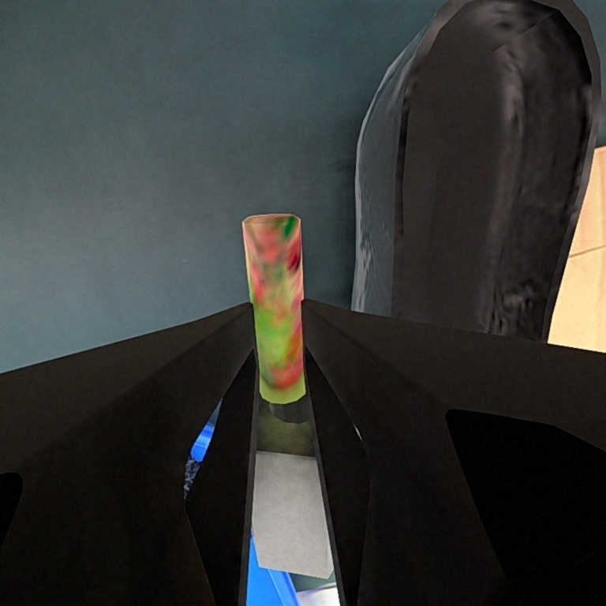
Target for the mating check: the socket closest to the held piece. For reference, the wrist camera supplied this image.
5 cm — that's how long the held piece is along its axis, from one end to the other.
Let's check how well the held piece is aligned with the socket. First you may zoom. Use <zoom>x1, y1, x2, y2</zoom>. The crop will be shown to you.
<zoom>160, 170, 460, 470</zoom>
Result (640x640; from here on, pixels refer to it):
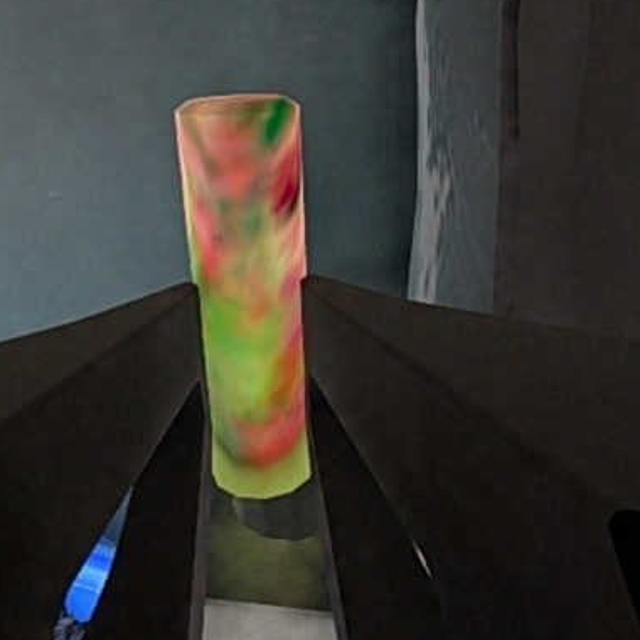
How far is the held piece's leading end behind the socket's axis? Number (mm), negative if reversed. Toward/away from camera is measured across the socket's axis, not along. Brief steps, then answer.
Leading end at (263, 472), socket at (291, 496)
Gap along the axis ≈ 3.3 mm
Pushed straight in, it lands at (264, 491)
Its miss has a component of 7.8 px away from the viewer
Scale that way ≈ 4.88 px/mm
Offset = 7.8 / 4.88 = 1.6 mm
Answer: 1.6
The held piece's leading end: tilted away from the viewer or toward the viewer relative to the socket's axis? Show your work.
If it were straight, the held piece would be seen about 51° from end-on
It's seen about 54° from end-on
Its back end leans 54 - 51 = 3° away from the viewer, so its leading end points toward the viewer
Answer: Toward
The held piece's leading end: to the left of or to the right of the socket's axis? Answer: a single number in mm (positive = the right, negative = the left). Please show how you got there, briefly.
Leading end at (263, 472), socket at (291, 496)
Gap along the axis ≈ 3.3 mm
Pushed straight in, it lands at (264, 491)
Its miss has a component of 26.5 px to the left
Scale that way ≈ 7.21 px/mm
Offset = 26.5 / 7.21 = 3.7 mm
Answer: -3.7
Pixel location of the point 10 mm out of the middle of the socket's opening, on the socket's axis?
(288, 436)
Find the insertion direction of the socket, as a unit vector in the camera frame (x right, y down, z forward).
[0.03, 0.92, 0.40]
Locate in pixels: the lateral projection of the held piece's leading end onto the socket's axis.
(290, 477)
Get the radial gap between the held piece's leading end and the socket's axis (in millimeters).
4.0 mm
